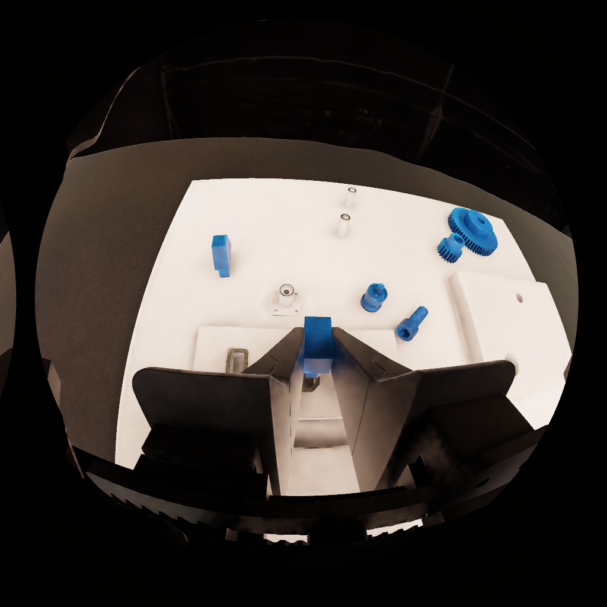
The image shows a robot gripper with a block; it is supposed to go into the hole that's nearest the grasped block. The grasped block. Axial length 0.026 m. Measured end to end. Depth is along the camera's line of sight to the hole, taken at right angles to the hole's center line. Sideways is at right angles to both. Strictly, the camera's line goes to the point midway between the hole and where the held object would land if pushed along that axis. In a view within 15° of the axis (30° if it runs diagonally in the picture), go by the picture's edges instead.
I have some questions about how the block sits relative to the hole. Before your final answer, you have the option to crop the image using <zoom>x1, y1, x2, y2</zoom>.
<zoom>260, 320, 360, 420</zoom>
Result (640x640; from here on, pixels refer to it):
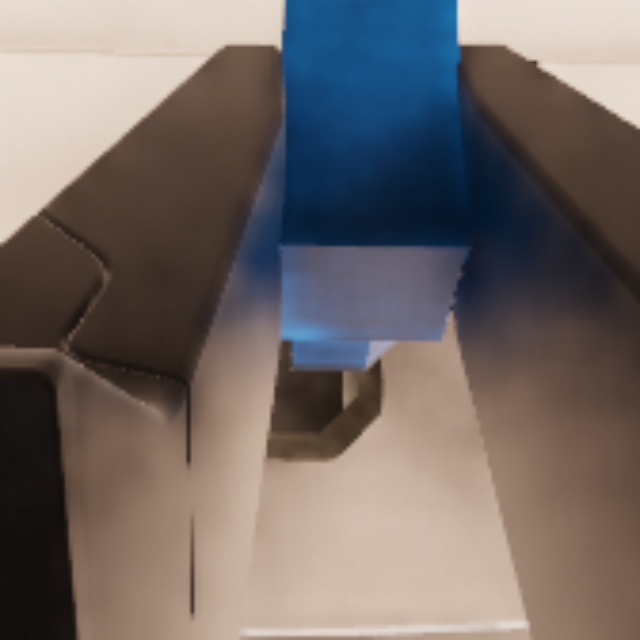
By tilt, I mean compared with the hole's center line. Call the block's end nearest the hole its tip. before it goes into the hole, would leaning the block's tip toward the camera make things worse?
yes
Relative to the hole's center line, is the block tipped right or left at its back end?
Left
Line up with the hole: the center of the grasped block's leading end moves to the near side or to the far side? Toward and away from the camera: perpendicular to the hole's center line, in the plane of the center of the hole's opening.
Near side
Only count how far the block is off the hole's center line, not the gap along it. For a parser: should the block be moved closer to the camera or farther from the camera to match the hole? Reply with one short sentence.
It should be moved closer to the camera.
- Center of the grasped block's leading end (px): (349, 270)
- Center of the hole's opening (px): (297, 325)
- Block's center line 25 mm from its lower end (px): (370, 108)
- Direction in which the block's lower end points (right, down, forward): [-0.02, 0.63, 0.78]
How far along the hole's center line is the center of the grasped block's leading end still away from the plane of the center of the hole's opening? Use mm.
Can't tell exactly when looking along the axis: roughly 0 to 15 mm. A look from the side would help.
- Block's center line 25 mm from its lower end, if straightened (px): (399, 168)
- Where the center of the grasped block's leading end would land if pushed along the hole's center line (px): (339, 291)
